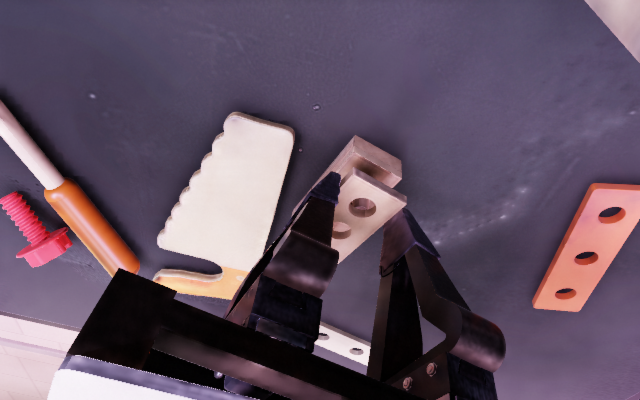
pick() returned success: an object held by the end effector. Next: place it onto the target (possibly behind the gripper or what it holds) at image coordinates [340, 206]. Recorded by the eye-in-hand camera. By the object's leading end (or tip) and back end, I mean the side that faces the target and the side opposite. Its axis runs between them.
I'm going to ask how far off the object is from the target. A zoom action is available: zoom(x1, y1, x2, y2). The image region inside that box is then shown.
zoom(240, 60, 460, 280)
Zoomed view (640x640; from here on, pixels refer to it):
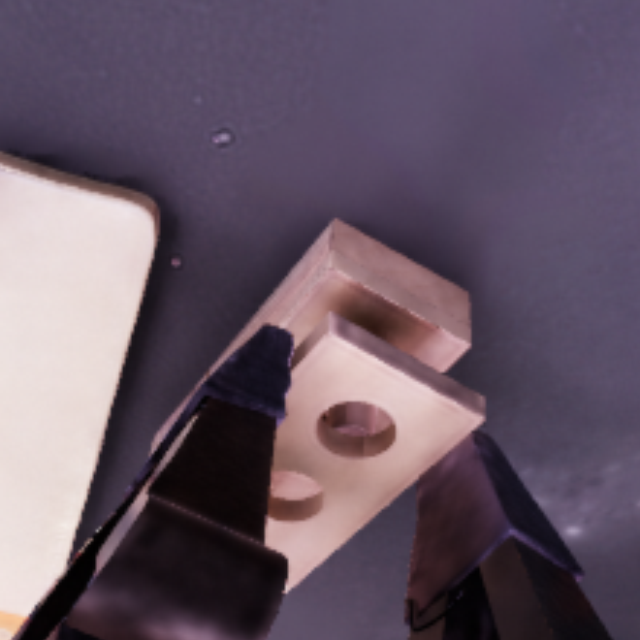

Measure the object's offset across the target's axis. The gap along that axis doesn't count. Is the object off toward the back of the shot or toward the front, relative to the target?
Toward the front

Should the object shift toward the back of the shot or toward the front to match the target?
Toward the back

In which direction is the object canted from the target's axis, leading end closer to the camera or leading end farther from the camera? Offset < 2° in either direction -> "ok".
ok

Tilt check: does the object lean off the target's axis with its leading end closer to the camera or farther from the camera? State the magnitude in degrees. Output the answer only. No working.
closer, 1°

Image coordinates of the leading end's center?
[285, 475]

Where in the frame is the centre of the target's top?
[292, 424]

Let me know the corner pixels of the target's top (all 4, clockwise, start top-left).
[330, 264], [474, 346], [261, 553], [136, 492]

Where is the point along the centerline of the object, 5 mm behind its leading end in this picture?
[282, 497]

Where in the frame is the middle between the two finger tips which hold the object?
[351, 413]

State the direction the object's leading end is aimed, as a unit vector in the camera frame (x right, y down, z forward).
[0.13, -0.69, 0.71]

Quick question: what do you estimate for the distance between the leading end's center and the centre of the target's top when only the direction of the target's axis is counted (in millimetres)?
21.7 mm

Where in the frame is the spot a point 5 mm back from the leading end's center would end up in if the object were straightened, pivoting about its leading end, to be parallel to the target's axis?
[283, 497]

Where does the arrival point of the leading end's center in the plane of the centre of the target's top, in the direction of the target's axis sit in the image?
[296, 389]
